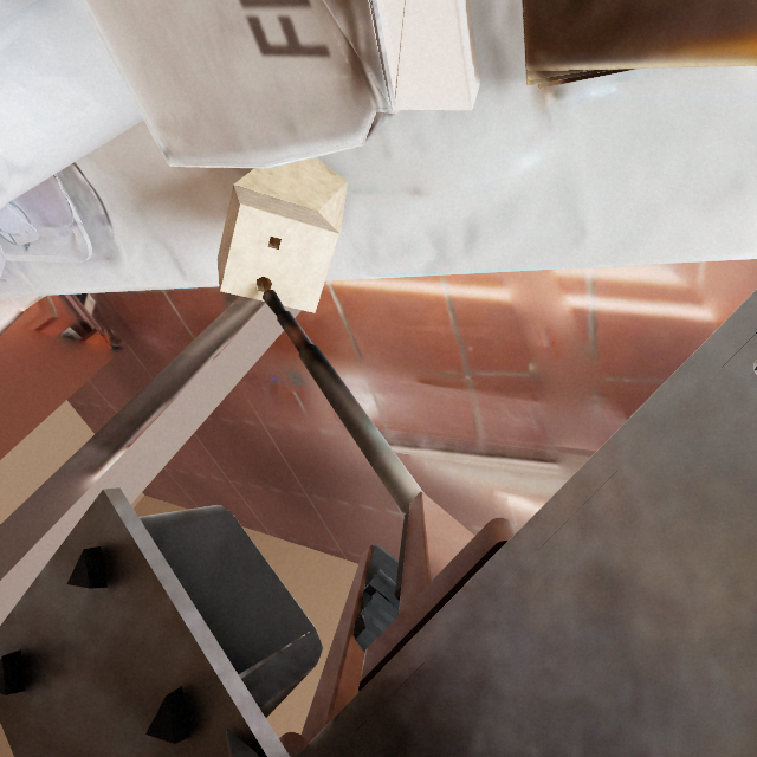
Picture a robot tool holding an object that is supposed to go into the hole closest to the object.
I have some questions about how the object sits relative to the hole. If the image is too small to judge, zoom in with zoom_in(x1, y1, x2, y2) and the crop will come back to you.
zoom_in(210, 230, 330, 350)
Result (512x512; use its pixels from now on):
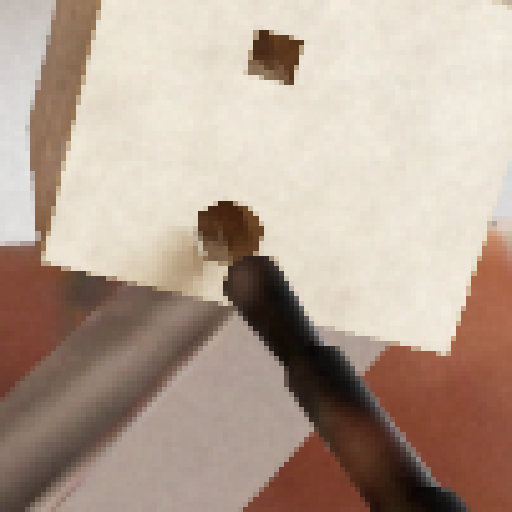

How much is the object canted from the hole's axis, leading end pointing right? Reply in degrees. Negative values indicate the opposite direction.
-10

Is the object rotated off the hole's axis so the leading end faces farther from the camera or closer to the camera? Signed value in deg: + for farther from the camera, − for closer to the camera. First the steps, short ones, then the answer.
Leading end at (250, 277)
30 mm back along its center line: (355, 428)
If it were straight, that would be at (284, 383)
The difference has a component of 68.0 px farther from the camera
At about 9.69 px/mm, that's 68.0 / 9.69 = 7.0 mm
Its rear end leans asin(7.0 / 30) = 13° that way, so its leading end points closer to the camera
Answer: -13

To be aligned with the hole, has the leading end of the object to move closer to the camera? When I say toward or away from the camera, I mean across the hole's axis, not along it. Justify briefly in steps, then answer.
Leading end at (250, 277), hole at (228, 233)
Gap along the axis ≈ 10.6 mm
Pushed straight in, it lands at (239, 245)
Its miss has a component of 14.8 px farther from the camera
Scale that way ≈ 8.85 px/mm
Offset = 14.8 / 8.85 = 1.7 mm
Answer: yes
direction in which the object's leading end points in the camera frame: [-0.48, -0.59, 0.65]
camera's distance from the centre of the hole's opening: 24.6 cm
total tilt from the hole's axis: 17°
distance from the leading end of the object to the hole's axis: 1.8 mm
